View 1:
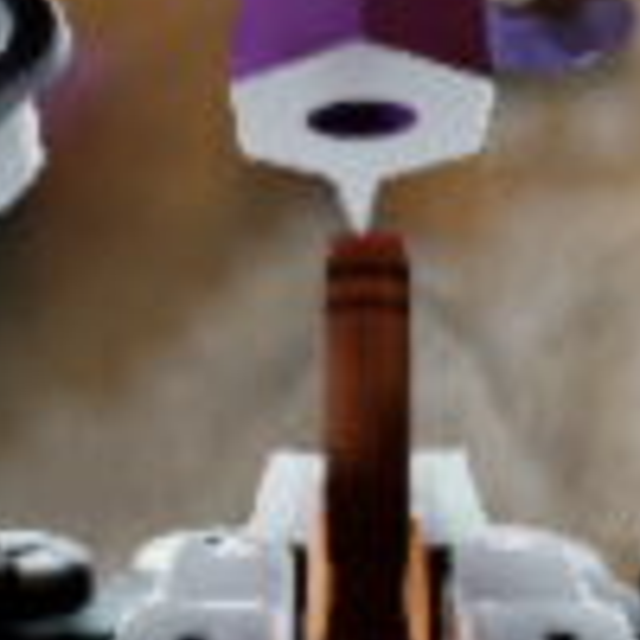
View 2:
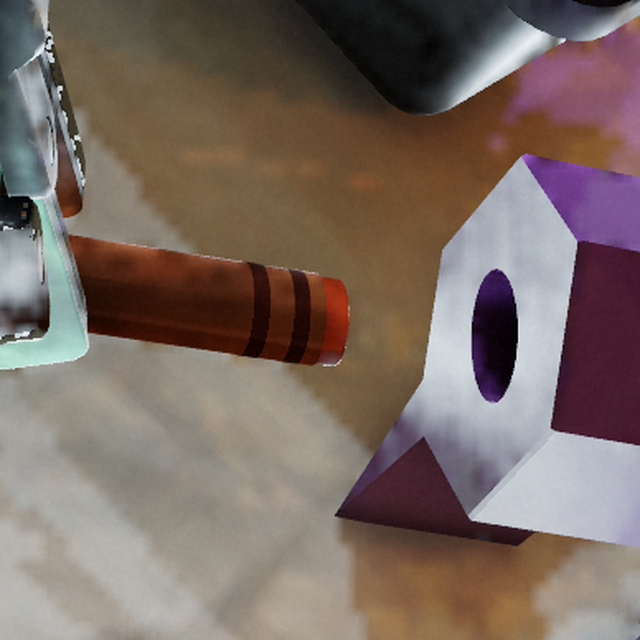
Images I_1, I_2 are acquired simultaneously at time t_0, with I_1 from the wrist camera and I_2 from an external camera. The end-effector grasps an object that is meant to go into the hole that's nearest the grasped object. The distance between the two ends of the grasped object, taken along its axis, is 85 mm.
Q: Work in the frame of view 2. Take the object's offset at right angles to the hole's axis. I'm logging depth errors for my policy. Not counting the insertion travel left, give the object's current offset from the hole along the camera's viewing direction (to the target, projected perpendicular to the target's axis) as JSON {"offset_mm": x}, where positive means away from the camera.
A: {"offset_mm": 2}
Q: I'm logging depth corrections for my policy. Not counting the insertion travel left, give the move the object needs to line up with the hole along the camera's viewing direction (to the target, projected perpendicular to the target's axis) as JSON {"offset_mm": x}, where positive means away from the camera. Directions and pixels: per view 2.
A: {"offset_mm": -2}
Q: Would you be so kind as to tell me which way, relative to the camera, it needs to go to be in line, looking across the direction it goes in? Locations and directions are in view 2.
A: Toward the camera
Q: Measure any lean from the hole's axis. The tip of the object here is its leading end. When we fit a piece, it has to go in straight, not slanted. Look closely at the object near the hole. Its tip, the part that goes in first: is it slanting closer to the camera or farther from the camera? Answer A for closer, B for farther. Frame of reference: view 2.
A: A
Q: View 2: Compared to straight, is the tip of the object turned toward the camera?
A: Yes
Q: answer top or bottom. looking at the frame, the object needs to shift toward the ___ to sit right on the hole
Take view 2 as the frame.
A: top
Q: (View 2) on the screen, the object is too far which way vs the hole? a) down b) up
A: a
